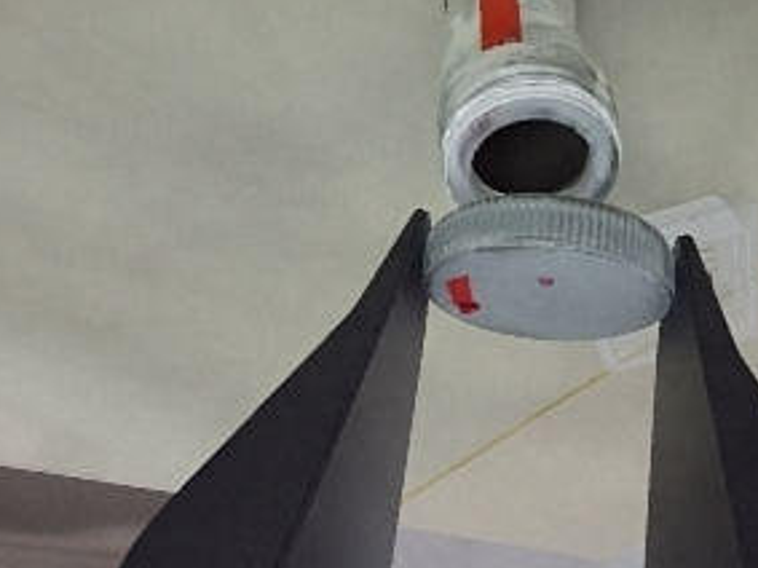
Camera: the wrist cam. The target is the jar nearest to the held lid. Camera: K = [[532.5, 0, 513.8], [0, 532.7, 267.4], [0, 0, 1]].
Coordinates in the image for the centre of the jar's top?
(532, 175)
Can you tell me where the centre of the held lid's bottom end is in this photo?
(548, 258)
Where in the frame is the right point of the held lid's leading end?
(672, 263)
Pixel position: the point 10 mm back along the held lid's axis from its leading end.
(544, 301)
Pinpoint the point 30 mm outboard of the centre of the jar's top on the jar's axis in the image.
(544, 261)
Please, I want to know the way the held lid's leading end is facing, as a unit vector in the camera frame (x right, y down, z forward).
[0.10, -0.90, 0.43]
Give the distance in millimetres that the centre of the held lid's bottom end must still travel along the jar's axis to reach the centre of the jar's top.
29.1 mm
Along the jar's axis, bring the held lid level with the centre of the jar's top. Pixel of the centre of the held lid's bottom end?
(535, 175)
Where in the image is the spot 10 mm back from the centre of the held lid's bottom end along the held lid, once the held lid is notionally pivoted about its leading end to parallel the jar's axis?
(553, 293)
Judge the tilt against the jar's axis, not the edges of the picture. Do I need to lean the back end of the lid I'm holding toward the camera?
Yes.
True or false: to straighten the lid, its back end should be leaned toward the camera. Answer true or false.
true
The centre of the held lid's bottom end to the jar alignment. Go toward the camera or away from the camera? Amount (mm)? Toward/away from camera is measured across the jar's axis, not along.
Toward, 0.3 mm
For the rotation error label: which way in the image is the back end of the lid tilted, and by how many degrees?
Left, 12°
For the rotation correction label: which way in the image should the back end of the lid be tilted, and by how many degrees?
Right, 12°
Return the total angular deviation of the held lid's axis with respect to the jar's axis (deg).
19°
